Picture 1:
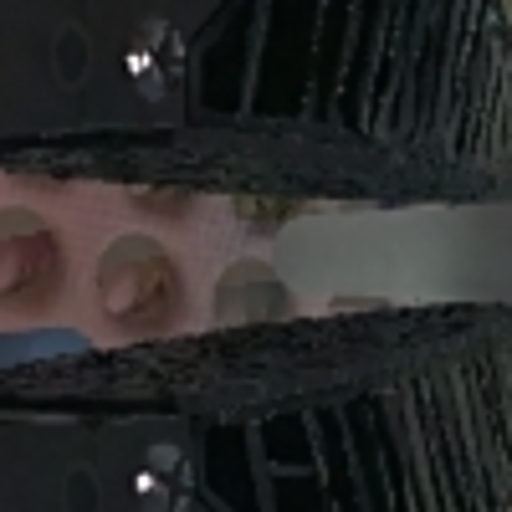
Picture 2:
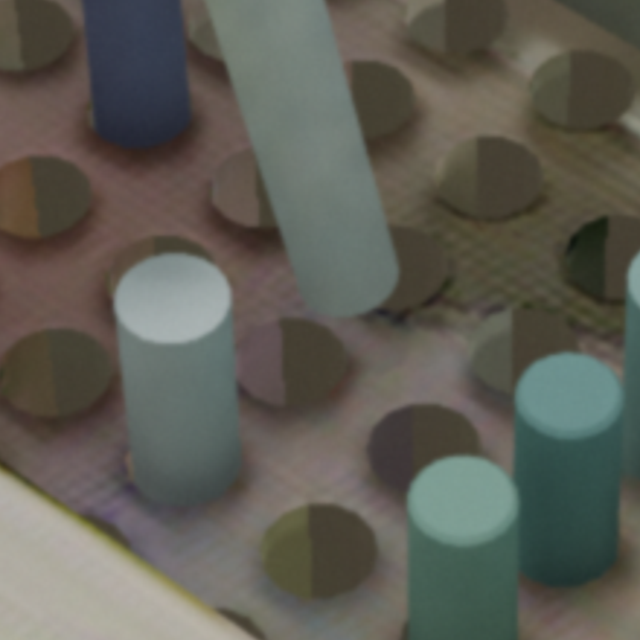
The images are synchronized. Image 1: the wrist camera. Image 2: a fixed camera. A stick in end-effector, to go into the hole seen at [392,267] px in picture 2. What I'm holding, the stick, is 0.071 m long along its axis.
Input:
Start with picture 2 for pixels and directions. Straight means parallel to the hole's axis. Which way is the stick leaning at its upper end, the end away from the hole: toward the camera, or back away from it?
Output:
Back away from it
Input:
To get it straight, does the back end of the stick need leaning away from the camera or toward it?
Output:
Toward the camera
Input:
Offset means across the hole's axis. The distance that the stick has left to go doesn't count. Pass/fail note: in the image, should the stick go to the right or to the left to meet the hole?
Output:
To the right
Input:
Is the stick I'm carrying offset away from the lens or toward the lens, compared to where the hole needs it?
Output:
It's offset toward the lens.
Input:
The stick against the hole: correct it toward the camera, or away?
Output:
away
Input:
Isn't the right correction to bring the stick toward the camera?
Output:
No
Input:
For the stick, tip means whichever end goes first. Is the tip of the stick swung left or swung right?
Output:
It's swung right.
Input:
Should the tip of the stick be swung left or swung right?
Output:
It should be swung left.
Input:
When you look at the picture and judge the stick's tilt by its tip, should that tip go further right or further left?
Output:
The tip should go further left.
